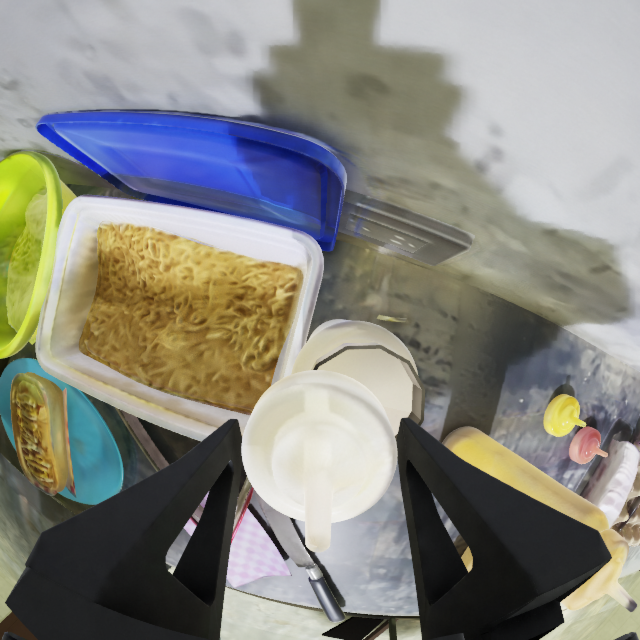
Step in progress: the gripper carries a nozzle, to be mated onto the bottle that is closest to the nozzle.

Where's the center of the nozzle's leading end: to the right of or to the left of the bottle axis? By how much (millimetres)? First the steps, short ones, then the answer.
Leading end at [319, 441], bottle at [363, 408]
Gap along the axis ≈ 4.7 mm
Pushed straight on, it lands at [319, 436]
Its miss has a component of 49.0 px to the left
Scale that way ≈ 2.6 px/mm
Offset = 49.0 / 2.6 = 18.8 mm
Final answer: left, 18.8 mm
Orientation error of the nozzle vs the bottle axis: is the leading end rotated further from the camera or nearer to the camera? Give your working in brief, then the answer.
If it were straight, the nozzle would be seen about 22° from end-on
It's seen about 28° from end-on
Its rear end leans 28 - 22 = 6° further from the camera, so its leading end points nearer to the camera
Final answer: nearer
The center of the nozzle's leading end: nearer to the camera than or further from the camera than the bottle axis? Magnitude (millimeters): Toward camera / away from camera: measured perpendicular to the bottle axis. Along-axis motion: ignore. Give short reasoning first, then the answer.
Leading end at [319, 441], bottle at [363, 408]
Gap along the axis ≈ 4.7 mm
Pushed straight on, it lands at [319, 436]
Its miss has a component of 19.2 px further from the camera
Scale that way ≈ 2.41 px/mm
Offset = 19.2 / 2.41 = 8.0 mm
Final answer: further, 8.0 mm
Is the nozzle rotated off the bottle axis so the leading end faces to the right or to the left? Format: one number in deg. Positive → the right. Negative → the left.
1
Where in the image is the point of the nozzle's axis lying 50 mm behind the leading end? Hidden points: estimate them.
[317, 534]
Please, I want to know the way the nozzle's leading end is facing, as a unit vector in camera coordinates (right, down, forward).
[0.01, -0.10, 0.99]
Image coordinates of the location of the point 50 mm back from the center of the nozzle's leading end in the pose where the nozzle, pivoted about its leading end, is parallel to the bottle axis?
[318, 519]
